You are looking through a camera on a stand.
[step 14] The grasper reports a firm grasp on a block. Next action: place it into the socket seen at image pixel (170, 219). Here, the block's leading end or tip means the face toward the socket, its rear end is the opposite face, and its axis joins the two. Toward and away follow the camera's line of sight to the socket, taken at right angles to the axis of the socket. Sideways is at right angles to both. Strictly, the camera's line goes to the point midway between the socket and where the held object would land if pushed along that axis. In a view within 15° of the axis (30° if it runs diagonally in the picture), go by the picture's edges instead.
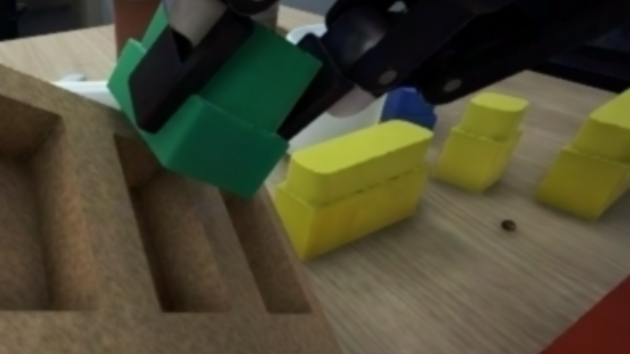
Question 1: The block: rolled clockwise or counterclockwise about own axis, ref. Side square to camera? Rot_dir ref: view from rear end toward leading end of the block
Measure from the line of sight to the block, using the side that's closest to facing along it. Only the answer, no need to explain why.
counterclockwise

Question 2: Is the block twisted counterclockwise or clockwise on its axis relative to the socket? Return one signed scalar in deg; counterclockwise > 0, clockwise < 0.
-11

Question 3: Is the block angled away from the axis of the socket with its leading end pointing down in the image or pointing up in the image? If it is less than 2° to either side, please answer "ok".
down

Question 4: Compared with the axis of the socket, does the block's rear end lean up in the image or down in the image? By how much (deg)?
19° up

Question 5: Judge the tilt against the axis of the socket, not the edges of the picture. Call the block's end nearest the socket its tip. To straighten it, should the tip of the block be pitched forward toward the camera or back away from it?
The tip should be pitched back away from the camera.

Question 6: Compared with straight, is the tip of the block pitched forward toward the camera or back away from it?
The tip is pitched forward toward the camera.
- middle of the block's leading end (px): [169, 136]
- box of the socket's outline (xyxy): [111, 132, 233, 313]
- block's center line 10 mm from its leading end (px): [185, 108]
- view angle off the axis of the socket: 56°
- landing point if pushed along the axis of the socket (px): [142, 161]
